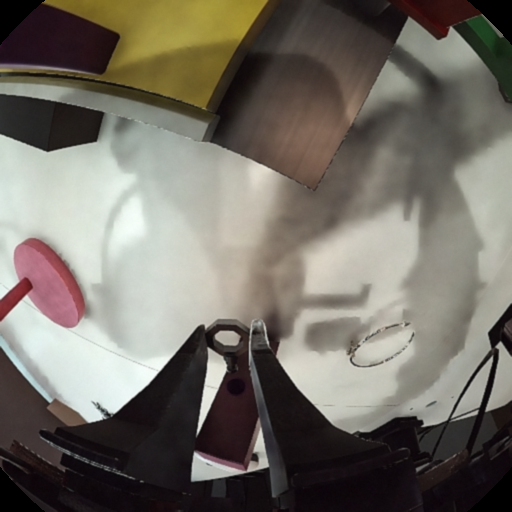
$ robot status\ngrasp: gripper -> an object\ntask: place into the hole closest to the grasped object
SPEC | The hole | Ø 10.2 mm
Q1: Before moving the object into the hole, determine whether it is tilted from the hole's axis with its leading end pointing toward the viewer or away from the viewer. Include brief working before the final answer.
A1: If it were straight, the object would be seen about 32° from end-on
It's seen about 38° from end-on
Its rear end leans 38 - 32 = 6° away from the viewer, so its leading end points toward the viewer
Answer: toward
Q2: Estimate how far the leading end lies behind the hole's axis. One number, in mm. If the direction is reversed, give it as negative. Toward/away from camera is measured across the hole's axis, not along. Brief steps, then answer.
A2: Leading end at [232, 371], hole at [235, 386]
Gap along the axis ≈ 4.1 mm
Pushed straight in, it lands at [233, 375]
Its miss has a component of 11.2 px away from the viewer
Scale that way ≈ 1.52 px/mm
Offset = 11.2 / 1.52 = 7.4 mm
Answer: 7.4
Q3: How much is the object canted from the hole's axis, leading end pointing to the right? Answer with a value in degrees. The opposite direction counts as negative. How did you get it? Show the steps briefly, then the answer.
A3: Leading end at [232, 371]
30 mm back along its center line: [227, 332]
If it were straight, that would be at [226, 337]
The difference has a component of 2.4 px to the right
At about 2.18 px/mm, that's 2.4 / 2.18 = 1.1 mm
Its rear end leans asin(1.1 / 30) = 2° that way, so its leading end points to the left
Answer: -2
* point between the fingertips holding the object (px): [228, 334]
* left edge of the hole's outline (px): [226, 387]
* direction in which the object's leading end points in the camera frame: [0.01, 0.92, 0.39]
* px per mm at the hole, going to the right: 1.9
